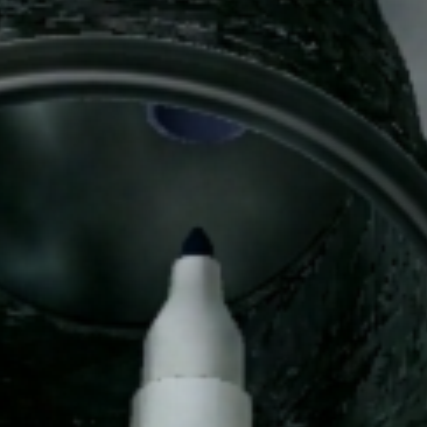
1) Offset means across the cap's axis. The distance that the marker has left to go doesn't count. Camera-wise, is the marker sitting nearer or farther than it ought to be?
nearer

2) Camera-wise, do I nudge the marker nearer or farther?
farther

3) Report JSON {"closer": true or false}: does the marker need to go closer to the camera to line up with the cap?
{"closer": false}

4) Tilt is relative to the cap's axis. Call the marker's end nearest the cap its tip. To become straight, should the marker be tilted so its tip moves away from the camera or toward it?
It should be tilted so its tip moves toward the camera.
